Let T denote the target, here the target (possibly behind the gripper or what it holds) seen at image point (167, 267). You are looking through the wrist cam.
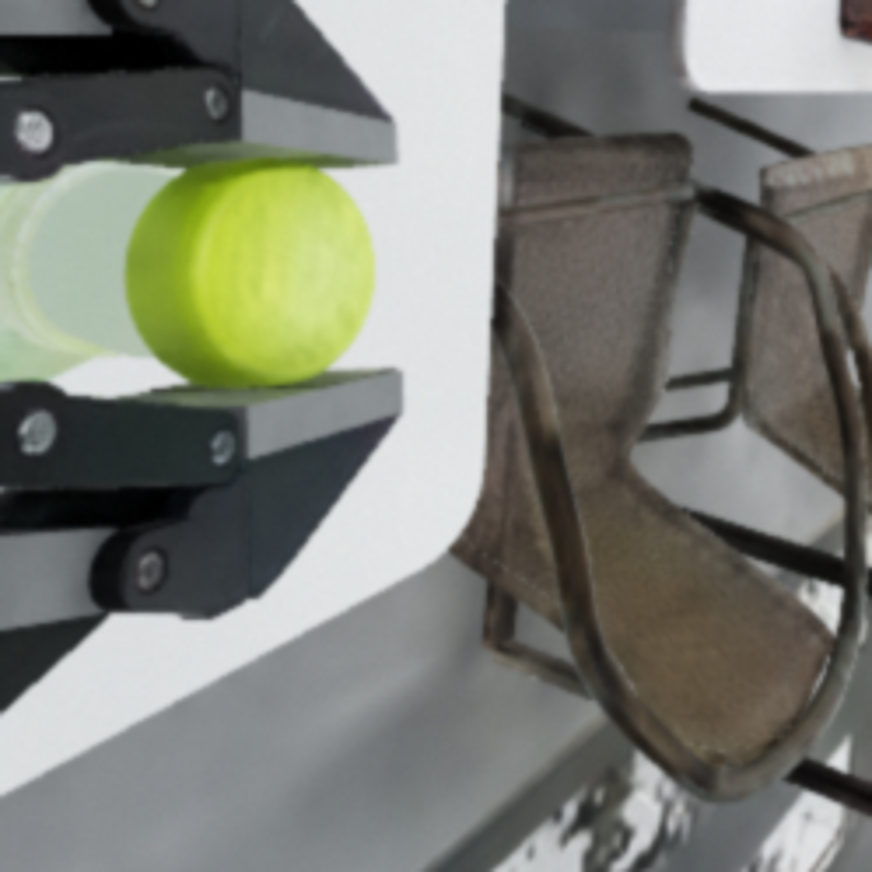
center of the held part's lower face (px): (234, 273)
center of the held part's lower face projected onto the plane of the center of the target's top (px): (170, 256)

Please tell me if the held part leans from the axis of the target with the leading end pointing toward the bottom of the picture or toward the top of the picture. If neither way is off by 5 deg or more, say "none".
down

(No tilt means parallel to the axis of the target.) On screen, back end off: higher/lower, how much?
Higher, 13.0°
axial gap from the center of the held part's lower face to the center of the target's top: 14 mm
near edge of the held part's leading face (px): (126, 244)
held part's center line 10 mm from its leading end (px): (285, 270)
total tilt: 13.3 deg
